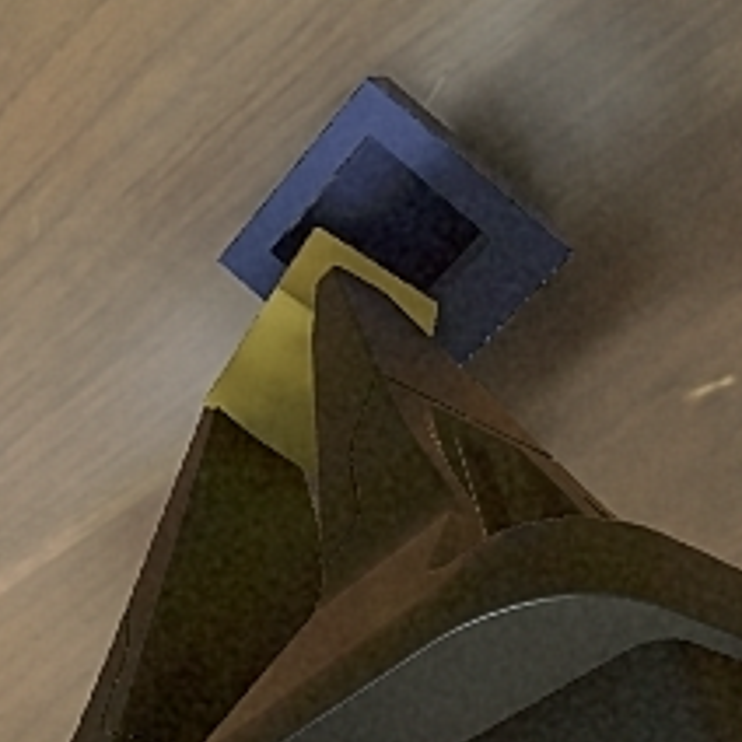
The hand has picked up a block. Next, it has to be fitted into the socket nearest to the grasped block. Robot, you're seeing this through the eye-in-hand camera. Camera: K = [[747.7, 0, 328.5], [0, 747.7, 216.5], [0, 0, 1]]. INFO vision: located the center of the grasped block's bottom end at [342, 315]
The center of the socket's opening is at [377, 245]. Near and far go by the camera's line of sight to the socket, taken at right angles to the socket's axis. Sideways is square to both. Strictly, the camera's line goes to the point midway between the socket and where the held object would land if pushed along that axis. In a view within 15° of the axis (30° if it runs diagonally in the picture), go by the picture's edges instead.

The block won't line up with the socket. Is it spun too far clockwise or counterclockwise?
It's spun 7° too far counterclockwise.
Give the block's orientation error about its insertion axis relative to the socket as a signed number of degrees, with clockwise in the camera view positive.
-7°
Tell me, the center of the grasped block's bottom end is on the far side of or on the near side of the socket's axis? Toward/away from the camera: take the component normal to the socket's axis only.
Far side
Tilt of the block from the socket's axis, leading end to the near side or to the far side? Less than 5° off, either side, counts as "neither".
Near side
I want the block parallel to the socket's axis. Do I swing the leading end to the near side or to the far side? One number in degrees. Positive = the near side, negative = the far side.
-10
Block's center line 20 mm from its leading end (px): [314, 377]
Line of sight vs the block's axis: 31°
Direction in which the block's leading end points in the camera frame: [0.23, -0.35, 0.91]
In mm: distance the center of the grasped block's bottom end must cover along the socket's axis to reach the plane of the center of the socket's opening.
Can't tell exactly when looking along the axis: about 0 to 14 mm. A look from the side would settle it.
